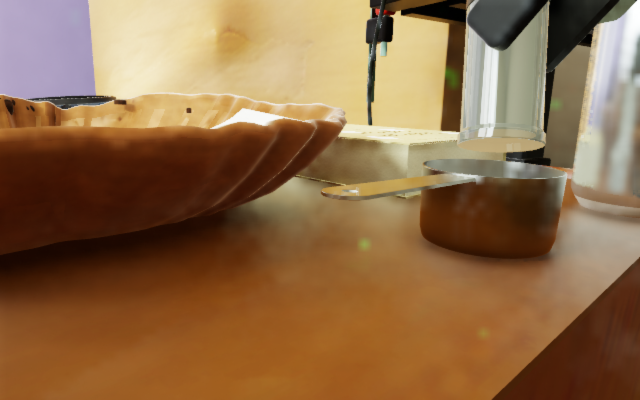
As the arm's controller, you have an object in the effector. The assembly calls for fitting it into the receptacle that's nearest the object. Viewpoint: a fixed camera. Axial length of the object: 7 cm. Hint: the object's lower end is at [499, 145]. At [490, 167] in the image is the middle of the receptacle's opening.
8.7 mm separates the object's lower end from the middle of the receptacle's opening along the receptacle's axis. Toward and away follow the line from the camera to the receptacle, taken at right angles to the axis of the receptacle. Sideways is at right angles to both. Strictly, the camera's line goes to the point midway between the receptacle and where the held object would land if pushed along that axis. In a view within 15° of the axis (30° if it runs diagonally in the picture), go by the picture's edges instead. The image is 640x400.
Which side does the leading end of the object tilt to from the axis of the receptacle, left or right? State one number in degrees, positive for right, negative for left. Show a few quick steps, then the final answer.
Leading end at [499, 145]
30 mm back along its center line: [503, 72]
If it were straight, that would be at [508, 68]
The difference has a component of 4.4 px left
At about 2.71 px/mm, that's 4.4 / 2.71 = 1.6 mm
Its top leans asin(1.6 / 30) = 3° that way, so its leading end points right
Answer: 3

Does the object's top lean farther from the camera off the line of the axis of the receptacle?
yes
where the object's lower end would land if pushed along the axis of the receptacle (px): [497, 167]
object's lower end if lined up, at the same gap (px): [493, 145]
